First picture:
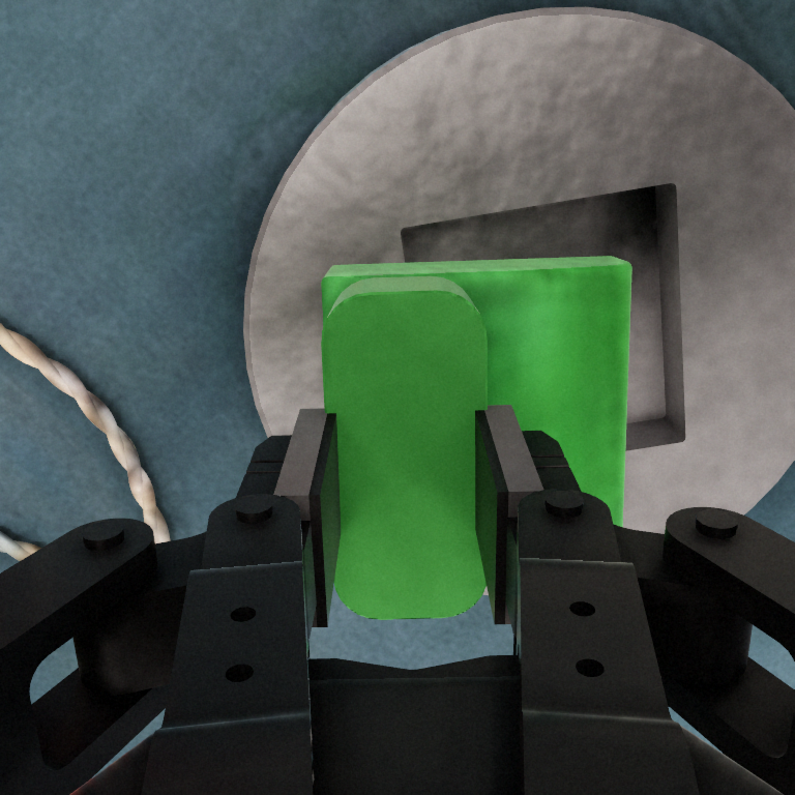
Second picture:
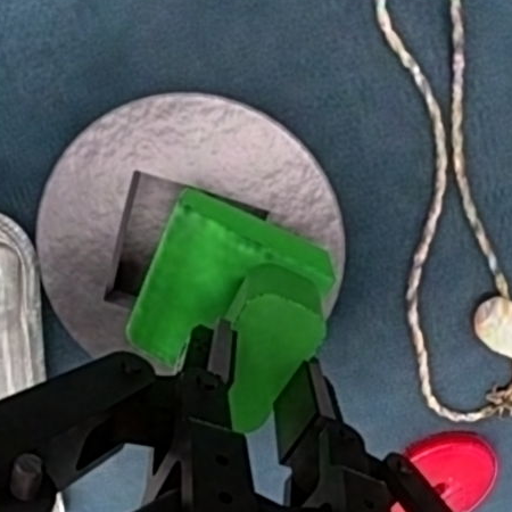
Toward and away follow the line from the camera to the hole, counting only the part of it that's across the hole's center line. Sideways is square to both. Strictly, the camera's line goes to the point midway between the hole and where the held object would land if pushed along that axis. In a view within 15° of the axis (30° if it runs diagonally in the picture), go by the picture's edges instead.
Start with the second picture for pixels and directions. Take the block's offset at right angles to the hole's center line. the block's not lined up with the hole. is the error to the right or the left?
to the right
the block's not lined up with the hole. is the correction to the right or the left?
to the left
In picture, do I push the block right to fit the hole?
No
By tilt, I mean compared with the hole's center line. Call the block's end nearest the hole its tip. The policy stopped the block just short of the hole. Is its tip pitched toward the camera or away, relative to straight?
Its tip is pitched toward the camera.
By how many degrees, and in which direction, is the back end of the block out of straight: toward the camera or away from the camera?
8°, away from the camera
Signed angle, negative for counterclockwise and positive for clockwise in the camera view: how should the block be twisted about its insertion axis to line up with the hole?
-7°
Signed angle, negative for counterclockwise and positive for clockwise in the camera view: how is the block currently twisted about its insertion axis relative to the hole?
7°
